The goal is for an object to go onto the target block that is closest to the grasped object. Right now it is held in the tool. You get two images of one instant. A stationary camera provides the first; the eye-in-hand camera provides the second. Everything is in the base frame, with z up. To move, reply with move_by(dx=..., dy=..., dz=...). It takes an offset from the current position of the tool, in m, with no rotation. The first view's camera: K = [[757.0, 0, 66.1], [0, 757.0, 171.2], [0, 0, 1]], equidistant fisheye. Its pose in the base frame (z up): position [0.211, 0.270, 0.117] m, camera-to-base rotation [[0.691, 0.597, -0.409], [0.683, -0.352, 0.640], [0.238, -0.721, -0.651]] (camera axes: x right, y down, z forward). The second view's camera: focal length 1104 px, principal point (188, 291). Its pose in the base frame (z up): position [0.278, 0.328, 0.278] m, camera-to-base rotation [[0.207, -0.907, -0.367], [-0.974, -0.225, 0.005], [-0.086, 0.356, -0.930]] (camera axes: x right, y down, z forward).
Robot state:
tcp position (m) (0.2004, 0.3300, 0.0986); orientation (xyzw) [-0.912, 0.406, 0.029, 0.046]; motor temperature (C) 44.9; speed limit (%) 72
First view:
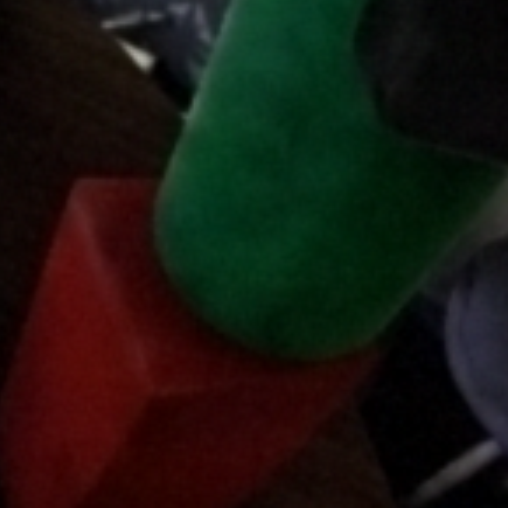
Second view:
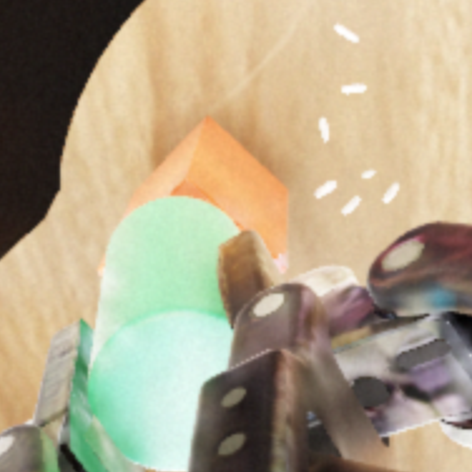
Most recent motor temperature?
44.9 C

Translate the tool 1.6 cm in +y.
move_by(dx=0.0000, dy=0.0160, dz=0.0000)
